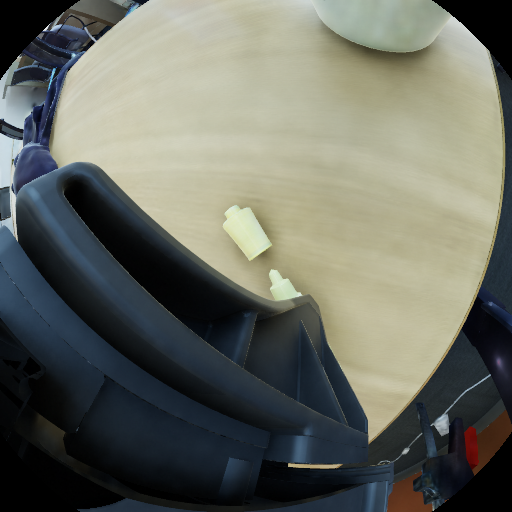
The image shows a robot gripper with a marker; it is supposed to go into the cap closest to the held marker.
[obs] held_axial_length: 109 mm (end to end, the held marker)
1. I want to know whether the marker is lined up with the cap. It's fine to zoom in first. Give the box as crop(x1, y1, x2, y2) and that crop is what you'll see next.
crop(220, 220, 320, 320)
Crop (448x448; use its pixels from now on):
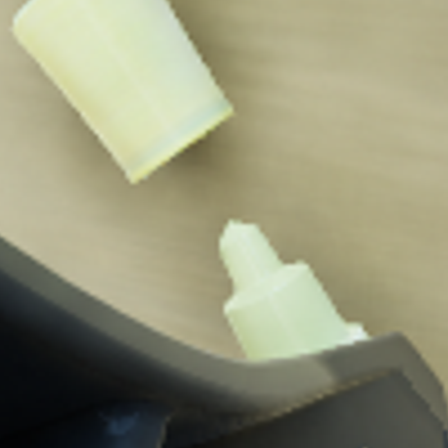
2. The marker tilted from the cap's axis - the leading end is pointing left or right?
Right
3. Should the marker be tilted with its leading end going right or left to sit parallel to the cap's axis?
Left
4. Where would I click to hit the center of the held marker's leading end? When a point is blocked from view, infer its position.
[228, 221]
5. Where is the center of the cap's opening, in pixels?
[184, 148]
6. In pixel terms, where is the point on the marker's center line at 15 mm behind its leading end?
[288, 328]
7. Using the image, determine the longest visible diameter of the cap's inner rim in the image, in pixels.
101 px
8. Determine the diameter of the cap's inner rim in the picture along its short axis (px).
1 px
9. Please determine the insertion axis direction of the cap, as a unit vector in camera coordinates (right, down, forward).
[-0.57, -0.82, 0.01]
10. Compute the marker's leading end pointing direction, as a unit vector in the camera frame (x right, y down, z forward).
[-0.49, -0.87, 0.03]
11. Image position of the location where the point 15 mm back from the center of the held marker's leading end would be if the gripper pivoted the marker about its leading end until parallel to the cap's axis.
[298, 322]
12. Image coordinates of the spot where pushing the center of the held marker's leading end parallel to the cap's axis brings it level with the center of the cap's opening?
[179, 151]
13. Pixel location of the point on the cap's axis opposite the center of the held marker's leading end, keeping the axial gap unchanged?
[231, 215]
